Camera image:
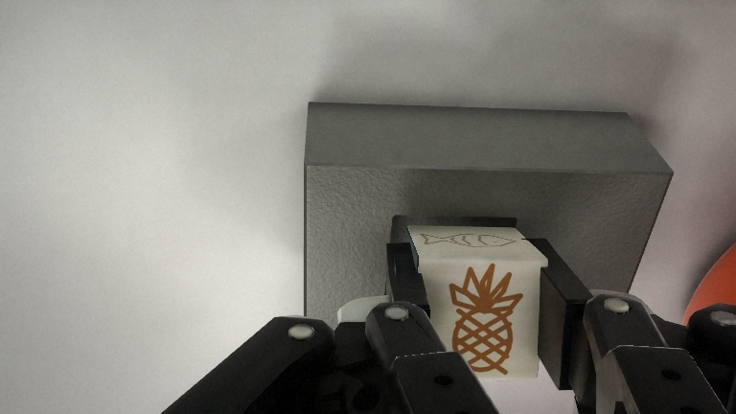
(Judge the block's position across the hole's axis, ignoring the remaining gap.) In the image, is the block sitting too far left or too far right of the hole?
Right
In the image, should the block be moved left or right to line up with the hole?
Left
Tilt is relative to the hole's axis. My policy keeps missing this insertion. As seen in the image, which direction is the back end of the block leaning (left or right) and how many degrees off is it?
Right, 5 degrees
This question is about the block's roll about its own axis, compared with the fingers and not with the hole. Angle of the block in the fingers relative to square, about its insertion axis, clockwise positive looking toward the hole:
+2°
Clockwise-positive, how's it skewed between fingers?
+2°
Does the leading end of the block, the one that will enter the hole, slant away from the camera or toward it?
away
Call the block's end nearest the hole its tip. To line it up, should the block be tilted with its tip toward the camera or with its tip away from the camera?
Tilt it 23° with its tip toward the camera.
